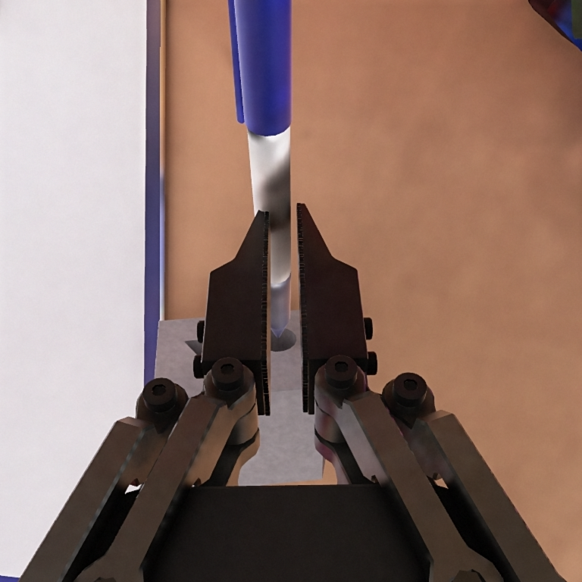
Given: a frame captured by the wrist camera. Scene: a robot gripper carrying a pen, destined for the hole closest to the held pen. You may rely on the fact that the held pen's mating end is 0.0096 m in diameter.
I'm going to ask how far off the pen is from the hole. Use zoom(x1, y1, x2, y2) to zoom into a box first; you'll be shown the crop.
zoom(220, 260, 360, 400)
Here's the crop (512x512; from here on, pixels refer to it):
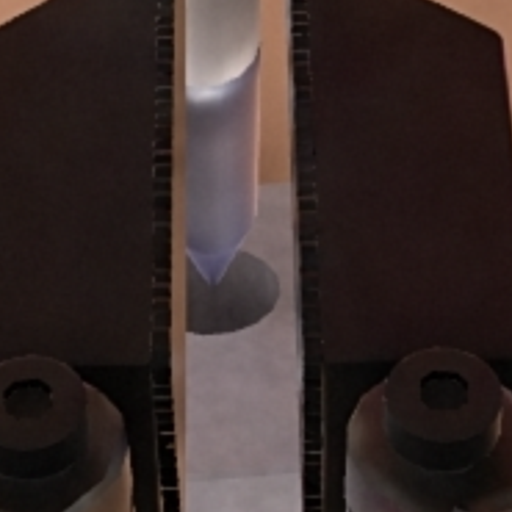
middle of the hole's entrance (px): (210, 289)
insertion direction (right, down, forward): [0.01, 0.82, 0.57]
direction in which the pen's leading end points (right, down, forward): [0.00, 0.49, 0.87]
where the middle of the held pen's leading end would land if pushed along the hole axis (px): (213, 289)
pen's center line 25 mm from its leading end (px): (207, 162)

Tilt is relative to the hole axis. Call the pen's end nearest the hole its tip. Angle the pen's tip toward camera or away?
toward
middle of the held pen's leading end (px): (213, 278)
